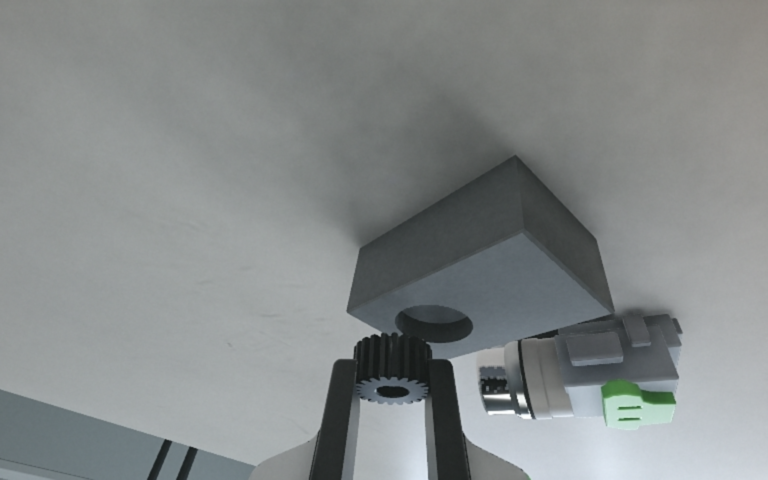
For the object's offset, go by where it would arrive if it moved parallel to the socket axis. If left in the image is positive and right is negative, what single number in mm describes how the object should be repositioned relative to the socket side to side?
-11.0 mm
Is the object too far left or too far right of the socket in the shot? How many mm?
Left, 11.0 mm
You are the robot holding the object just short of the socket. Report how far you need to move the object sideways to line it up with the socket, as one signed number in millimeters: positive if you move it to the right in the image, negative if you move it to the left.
+11.0 mm
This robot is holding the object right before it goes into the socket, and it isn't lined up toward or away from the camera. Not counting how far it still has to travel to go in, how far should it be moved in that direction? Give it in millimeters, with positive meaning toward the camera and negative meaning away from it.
-2.8 mm
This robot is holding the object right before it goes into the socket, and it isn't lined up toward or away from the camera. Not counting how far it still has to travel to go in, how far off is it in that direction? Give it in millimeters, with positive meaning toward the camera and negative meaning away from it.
+2.8 mm
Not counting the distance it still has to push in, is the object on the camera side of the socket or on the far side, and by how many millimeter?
On the camera side, 2.8 mm.
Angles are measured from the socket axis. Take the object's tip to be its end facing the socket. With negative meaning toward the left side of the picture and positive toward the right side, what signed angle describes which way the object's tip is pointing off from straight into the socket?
-5.7°
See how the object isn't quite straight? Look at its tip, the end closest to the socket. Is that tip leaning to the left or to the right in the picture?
Left
